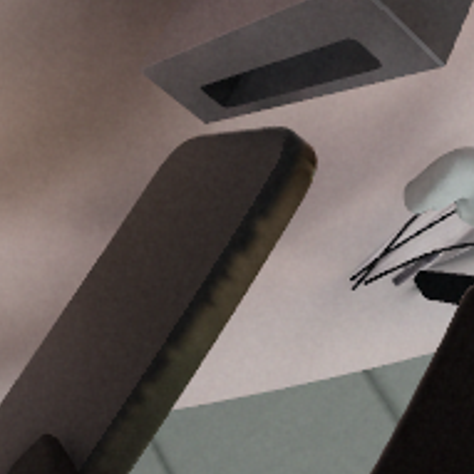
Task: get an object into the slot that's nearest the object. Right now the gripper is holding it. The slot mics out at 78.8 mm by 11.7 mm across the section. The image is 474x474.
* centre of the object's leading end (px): [247, 138]
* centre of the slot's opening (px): [279, 78]
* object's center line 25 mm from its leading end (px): [197, 216]
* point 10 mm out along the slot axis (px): [263, 107]
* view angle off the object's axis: 73 degrees
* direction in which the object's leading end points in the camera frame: [0.54, -0.80, 0.27]
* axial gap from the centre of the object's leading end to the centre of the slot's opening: 20.0 mm
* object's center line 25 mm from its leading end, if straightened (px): [202, 216]
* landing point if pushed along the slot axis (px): [280, 80]

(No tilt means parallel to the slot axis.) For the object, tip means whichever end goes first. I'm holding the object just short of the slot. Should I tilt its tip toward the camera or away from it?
Away from the camera.

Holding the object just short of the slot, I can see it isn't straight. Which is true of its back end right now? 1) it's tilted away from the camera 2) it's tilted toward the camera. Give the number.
1

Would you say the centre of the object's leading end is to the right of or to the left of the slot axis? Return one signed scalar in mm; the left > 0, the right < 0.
-0.5

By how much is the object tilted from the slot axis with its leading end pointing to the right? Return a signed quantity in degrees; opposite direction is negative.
+2

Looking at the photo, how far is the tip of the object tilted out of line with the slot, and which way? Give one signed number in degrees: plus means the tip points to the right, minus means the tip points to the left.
2°
